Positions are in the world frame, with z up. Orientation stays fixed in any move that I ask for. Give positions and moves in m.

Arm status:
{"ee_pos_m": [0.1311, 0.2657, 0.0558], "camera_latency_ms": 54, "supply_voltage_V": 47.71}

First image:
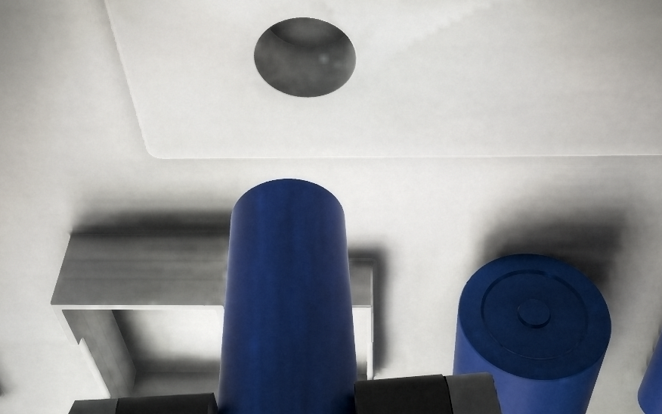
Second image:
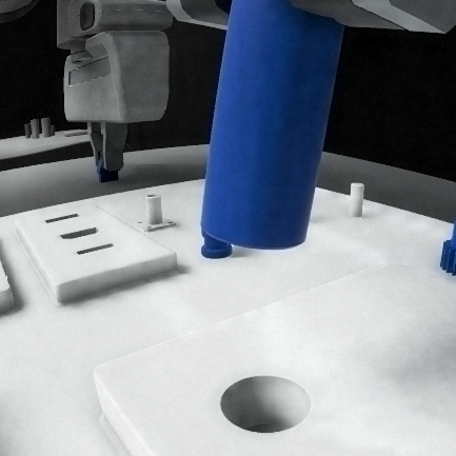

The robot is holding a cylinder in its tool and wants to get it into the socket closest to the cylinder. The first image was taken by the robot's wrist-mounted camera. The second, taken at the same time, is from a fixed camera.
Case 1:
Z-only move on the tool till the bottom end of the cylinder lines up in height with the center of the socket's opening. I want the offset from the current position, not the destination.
[0.0000, 0.0000, -0.0329]

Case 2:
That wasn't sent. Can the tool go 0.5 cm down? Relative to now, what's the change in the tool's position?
[0.0000, 0.0000, -0.0050]
